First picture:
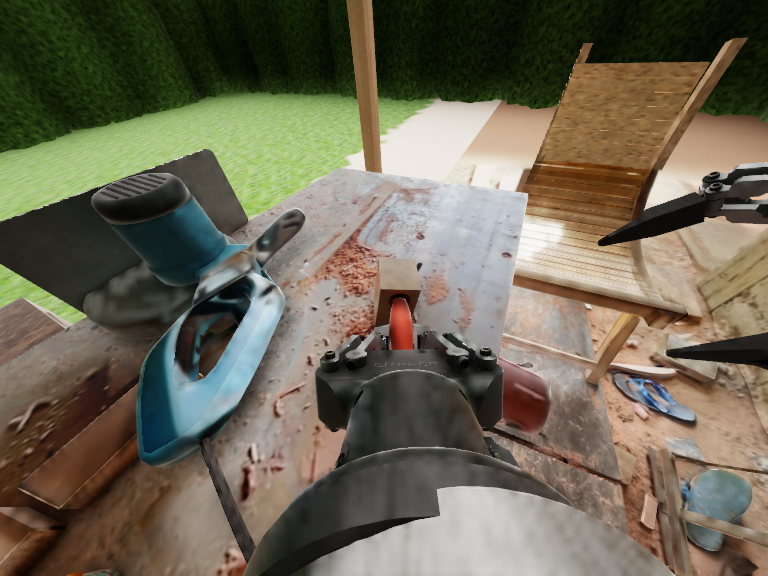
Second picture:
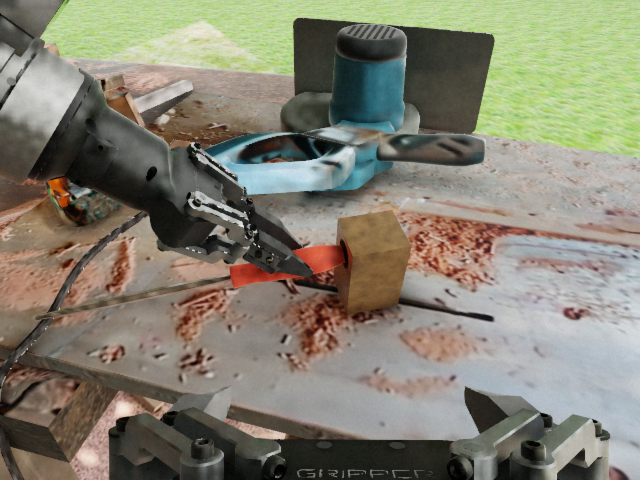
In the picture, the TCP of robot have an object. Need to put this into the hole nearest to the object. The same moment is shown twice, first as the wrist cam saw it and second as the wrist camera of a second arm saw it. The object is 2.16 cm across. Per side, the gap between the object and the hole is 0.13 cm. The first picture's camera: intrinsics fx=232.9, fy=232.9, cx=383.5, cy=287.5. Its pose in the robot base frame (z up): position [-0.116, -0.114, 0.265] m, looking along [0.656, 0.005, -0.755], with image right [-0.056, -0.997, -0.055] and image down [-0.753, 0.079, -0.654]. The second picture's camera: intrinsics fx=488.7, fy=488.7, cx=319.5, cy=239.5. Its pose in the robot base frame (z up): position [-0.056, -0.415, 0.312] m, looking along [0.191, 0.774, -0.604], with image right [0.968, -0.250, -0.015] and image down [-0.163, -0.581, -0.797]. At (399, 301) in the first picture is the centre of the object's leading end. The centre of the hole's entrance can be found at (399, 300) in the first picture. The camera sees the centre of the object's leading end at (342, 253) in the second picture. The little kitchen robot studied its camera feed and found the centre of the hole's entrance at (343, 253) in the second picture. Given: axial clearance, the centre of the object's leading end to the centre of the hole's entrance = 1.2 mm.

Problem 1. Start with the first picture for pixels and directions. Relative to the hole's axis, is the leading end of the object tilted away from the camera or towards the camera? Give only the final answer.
towards
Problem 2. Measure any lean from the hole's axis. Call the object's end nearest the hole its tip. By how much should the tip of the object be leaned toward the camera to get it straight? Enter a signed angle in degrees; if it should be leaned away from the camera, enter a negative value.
-5°
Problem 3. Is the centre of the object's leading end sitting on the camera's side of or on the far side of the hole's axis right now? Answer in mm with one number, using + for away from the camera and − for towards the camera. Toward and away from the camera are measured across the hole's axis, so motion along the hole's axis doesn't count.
-0.4
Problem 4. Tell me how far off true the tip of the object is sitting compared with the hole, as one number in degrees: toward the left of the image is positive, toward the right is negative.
-4°
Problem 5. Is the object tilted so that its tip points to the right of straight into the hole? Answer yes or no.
yes
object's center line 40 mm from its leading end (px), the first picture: (401, 336)
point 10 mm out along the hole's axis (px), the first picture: (400, 308)
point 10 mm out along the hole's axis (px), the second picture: (331, 256)
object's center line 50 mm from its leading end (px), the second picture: (280, 266)
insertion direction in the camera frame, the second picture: [0.97, -0.16, 0.19]
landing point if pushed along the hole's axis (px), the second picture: (344, 253)
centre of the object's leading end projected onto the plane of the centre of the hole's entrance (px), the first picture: (399, 300)
